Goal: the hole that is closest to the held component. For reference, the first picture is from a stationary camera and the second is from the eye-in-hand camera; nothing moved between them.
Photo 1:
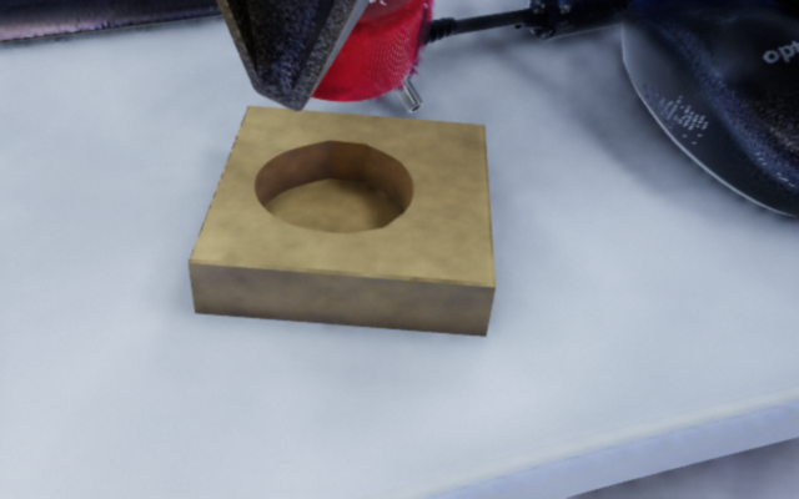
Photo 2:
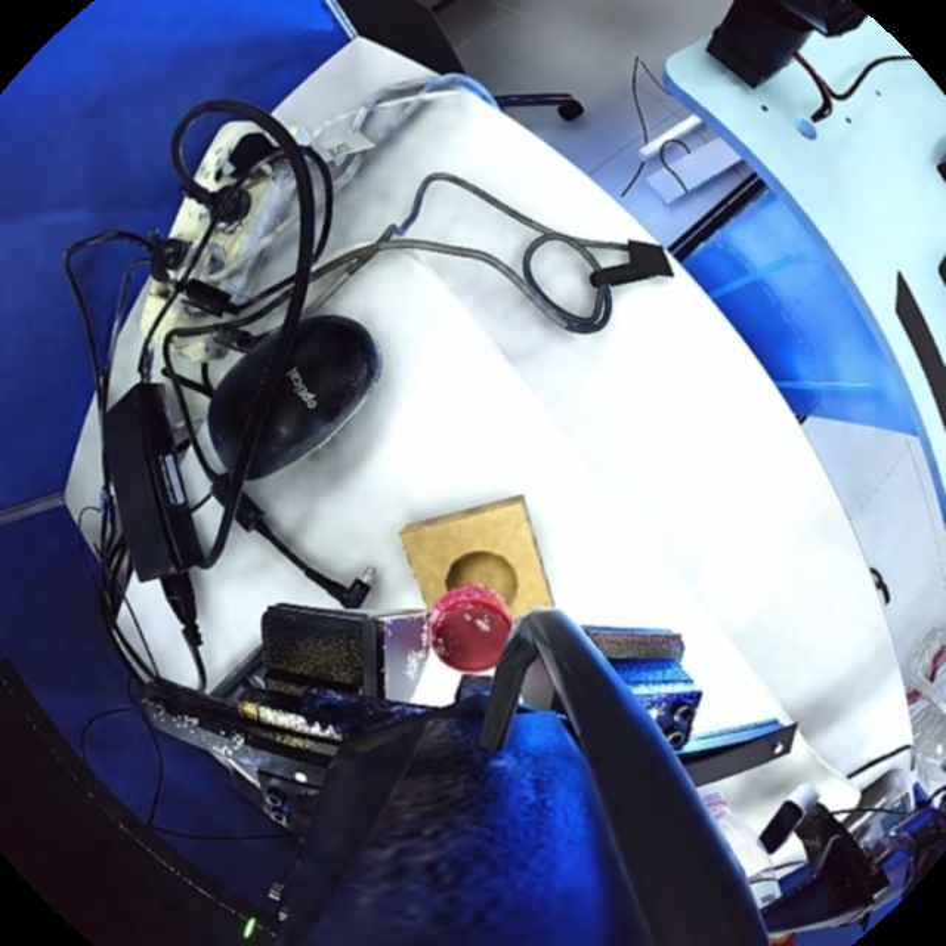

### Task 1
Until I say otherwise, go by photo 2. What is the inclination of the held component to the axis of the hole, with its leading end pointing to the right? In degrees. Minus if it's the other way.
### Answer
-6
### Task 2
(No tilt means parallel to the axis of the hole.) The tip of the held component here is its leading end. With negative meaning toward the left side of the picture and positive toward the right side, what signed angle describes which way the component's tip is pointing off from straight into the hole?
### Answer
-6°
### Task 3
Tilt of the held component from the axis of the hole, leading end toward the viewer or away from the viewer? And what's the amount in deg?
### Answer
away, 11°
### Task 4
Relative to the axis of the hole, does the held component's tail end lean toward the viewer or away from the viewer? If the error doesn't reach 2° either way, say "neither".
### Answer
toward
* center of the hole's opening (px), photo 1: [336, 184]
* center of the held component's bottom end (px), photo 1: [339, 53]
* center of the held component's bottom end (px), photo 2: [470, 619]
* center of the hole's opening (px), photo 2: [481, 584]
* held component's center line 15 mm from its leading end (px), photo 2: [470, 633]
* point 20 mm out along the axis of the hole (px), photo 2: [475, 604]
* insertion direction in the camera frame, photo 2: [0.15, -0.20, 0.97]
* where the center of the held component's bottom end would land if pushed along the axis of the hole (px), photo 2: [480, 584]
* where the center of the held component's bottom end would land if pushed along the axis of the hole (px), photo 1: [336, 182]
